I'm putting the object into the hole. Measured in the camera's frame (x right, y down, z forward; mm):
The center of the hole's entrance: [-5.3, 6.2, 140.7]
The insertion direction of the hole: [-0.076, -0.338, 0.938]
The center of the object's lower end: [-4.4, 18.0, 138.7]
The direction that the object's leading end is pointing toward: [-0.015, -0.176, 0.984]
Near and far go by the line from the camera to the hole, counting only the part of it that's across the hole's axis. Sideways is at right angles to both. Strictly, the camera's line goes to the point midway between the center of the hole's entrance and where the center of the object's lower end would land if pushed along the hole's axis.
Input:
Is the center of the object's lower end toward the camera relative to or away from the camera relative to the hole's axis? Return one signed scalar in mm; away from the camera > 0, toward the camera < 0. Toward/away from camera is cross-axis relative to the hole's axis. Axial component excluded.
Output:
10.4
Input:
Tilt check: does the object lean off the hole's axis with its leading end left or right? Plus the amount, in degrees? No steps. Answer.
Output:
3° right
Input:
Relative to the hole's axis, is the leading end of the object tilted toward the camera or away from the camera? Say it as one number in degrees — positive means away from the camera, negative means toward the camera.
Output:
10
